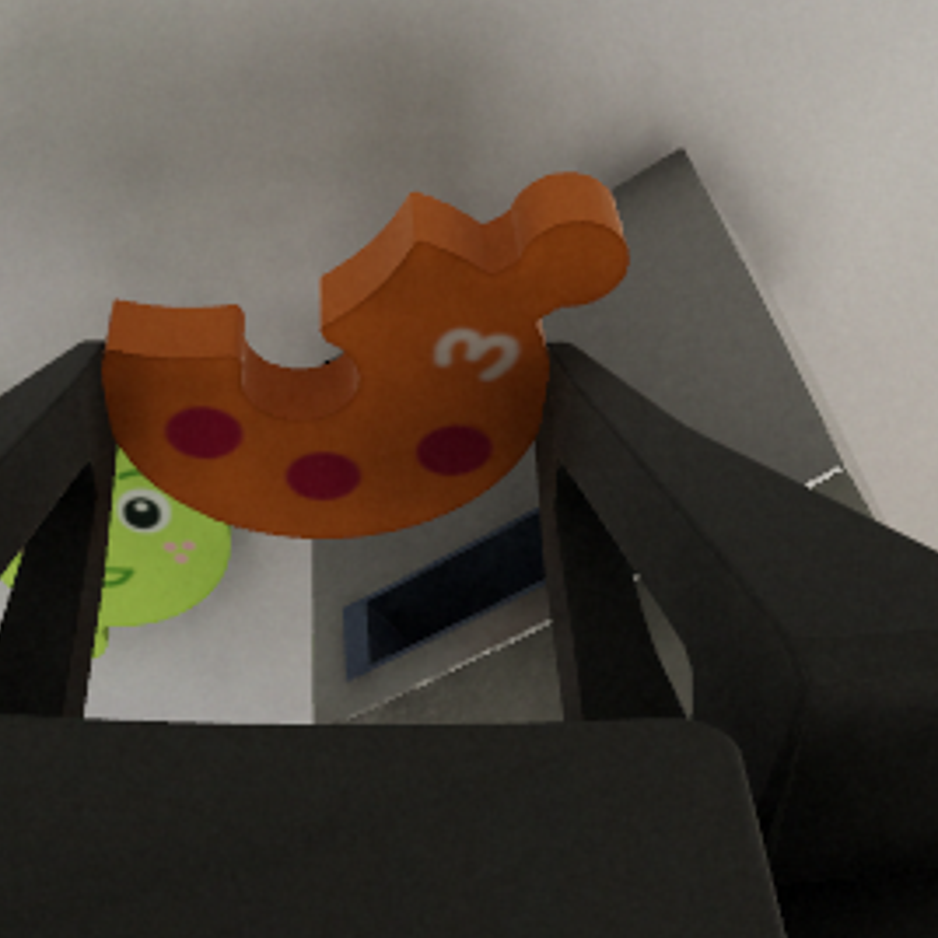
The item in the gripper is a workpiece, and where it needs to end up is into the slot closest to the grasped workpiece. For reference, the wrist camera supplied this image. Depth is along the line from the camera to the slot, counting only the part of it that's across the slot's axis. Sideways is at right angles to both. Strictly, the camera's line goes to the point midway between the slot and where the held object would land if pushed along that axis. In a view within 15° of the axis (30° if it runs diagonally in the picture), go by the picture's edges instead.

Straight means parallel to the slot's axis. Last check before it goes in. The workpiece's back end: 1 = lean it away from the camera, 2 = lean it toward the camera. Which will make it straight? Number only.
1

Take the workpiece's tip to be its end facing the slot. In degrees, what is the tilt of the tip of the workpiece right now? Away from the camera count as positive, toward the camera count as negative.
+6°

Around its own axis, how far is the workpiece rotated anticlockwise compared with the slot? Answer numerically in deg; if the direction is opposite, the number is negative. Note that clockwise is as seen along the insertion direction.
-5

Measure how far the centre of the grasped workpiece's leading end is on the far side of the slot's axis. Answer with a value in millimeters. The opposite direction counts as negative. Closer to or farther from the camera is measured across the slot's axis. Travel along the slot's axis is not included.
-0.1

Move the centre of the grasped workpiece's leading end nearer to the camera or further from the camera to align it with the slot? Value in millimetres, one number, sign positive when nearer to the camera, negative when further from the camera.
-0.1
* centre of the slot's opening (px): [511, 560]
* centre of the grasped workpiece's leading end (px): [443, 489]
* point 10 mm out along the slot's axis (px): [470, 515]
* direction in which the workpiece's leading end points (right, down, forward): [0.58, 0.60, 0.56]
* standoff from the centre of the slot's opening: 16.1 mm
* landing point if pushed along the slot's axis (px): [510, 562]
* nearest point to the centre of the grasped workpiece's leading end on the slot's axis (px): [444, 487]
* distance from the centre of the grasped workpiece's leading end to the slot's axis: 0.3 mm
